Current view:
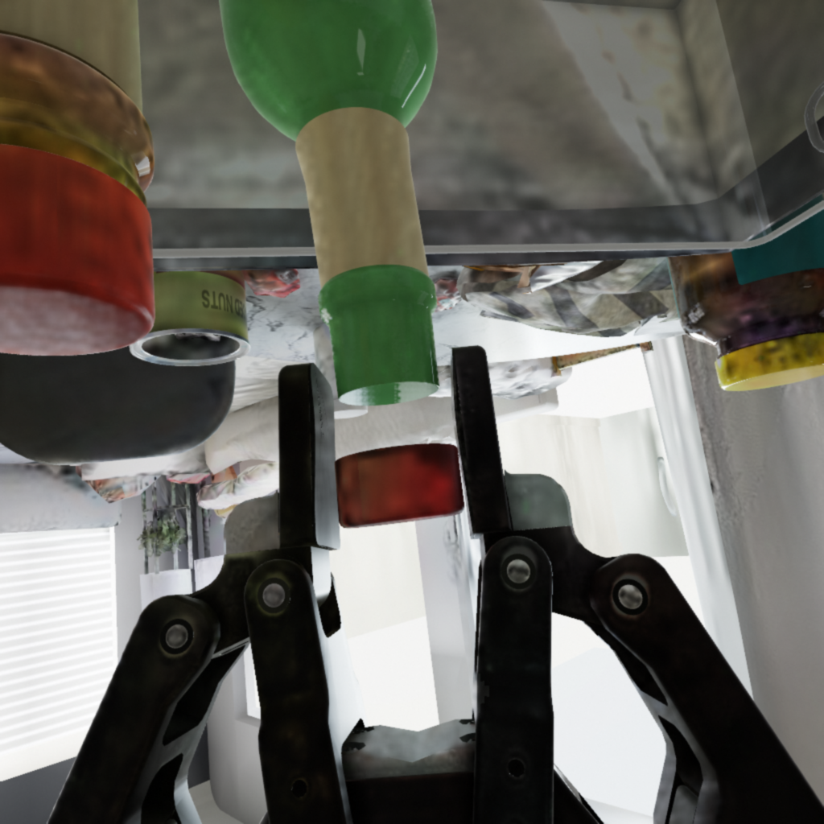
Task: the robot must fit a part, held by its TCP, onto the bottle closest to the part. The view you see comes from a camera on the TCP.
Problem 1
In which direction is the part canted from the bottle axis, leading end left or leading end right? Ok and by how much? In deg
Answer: 0 degrees

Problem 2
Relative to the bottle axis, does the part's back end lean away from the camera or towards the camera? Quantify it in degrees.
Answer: towards, 2 degrees

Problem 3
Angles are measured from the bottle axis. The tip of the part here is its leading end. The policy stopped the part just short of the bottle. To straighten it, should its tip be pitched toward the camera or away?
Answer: Its tip should be pitched toward the camera.

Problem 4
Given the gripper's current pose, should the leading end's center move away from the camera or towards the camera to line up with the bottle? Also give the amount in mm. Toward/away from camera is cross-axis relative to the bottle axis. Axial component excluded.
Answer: away, 4.0 mm

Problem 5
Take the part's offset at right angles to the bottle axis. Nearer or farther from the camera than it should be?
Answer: nearer
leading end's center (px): (396,455)
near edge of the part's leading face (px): (395,445)
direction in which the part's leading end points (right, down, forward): [-0.12, -0.97, 0.21]
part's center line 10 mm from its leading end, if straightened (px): (401,506)
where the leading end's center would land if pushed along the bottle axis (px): (388,390)
